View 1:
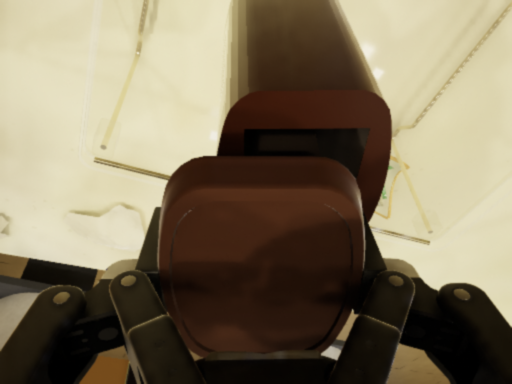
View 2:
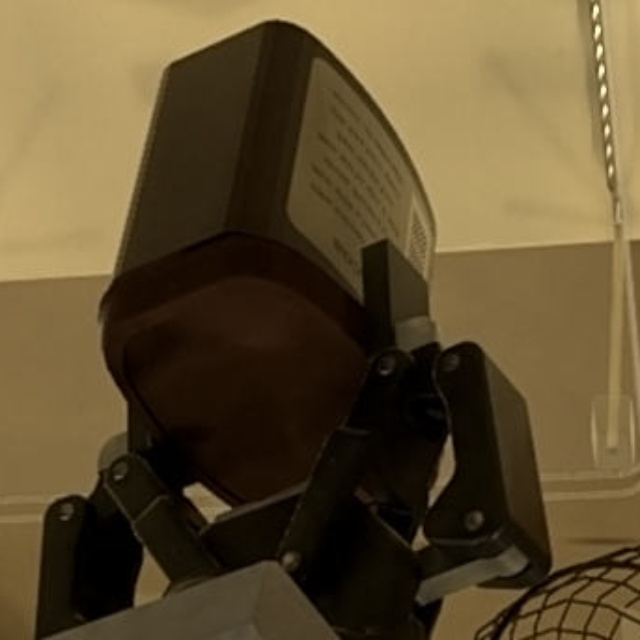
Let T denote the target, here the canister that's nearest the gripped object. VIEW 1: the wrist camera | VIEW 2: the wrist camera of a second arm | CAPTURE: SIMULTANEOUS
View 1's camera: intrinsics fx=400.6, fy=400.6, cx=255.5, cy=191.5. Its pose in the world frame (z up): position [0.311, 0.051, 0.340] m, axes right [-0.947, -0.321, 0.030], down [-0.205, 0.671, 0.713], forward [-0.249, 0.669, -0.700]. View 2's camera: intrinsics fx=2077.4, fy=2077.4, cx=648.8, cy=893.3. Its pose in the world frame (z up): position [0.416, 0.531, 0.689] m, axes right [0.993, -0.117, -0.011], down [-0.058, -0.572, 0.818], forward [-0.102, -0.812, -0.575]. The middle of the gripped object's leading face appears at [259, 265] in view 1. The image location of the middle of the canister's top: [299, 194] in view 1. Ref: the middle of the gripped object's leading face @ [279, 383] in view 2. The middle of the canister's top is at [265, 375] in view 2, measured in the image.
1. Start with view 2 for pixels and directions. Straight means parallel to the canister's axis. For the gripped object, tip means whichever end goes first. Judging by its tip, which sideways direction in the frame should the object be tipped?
Right
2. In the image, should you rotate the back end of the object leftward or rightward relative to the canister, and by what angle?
Leftward, 5°
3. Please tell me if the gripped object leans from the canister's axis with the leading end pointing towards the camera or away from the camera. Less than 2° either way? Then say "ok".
Towards
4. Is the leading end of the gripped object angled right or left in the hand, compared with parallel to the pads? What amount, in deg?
0°
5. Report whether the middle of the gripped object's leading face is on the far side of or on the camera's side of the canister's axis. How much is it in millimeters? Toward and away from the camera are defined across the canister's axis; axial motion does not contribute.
Camera's side, 19.9 mm
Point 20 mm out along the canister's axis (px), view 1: [304, 235]
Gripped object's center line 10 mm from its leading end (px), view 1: [260, 287]
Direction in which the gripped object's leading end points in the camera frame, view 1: [-0.01, -0.64, 0.77]
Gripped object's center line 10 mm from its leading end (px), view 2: [277, 411]
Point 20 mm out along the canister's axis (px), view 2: [257, 424]
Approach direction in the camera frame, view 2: [0.01, -0.82, 0.58]
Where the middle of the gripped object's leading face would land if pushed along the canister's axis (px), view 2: [288, 324]
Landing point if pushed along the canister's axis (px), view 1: [257, 216]
